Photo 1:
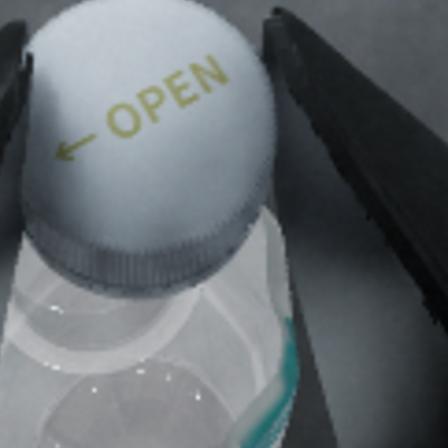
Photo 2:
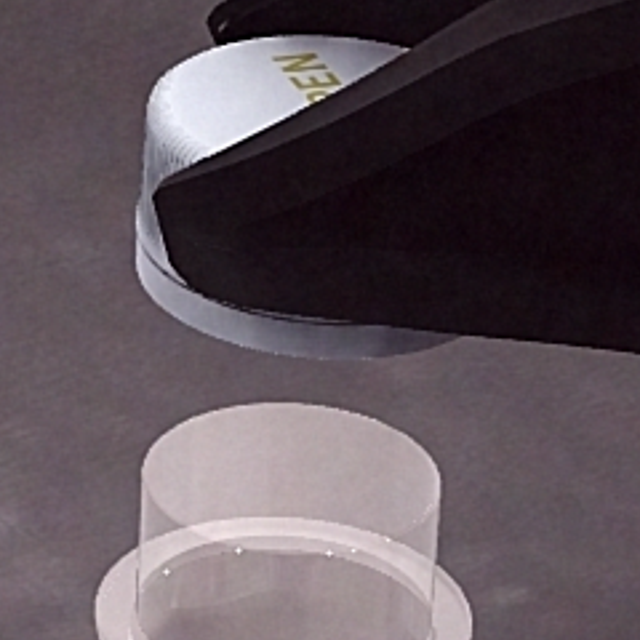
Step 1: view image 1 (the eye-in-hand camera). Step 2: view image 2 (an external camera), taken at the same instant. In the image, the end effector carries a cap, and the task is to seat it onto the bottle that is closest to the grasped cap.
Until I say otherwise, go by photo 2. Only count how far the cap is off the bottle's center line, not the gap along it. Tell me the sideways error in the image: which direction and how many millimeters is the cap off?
Right, 1.2 mm
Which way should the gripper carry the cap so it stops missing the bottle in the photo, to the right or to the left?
It should carry it to the left.
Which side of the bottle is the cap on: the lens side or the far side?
the far side
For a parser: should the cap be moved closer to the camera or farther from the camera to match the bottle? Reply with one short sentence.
It should be moved closer to the camera.
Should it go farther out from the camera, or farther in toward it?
Farther in toward the camera, 6.9 mm.
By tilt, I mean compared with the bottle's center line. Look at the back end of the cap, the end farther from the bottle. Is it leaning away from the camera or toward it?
Away
